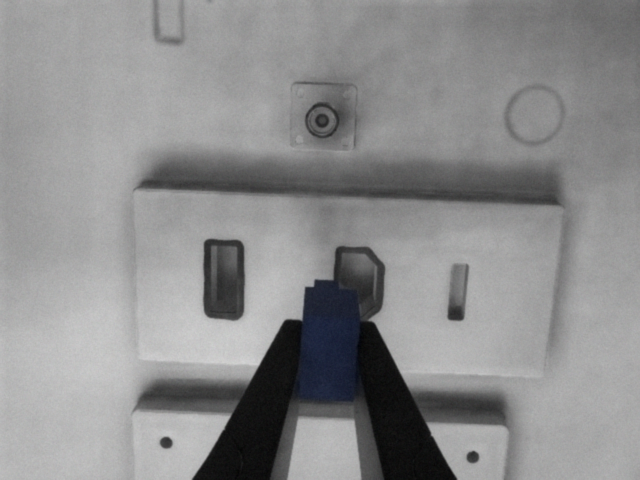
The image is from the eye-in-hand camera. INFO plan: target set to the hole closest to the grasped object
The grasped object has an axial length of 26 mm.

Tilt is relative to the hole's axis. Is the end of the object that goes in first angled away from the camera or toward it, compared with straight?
toward

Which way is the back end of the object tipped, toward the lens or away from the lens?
Away from the lens

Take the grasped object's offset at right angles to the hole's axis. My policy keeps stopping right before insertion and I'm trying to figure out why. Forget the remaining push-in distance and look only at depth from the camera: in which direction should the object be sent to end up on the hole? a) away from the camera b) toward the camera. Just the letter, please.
b

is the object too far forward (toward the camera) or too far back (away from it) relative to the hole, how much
too far back, 1.8 mm

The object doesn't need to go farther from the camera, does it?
No, it doesn't.

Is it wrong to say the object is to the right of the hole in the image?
Yes

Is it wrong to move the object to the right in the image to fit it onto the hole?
No

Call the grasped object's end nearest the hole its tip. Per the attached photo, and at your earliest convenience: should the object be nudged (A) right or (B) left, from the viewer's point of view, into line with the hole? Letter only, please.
A
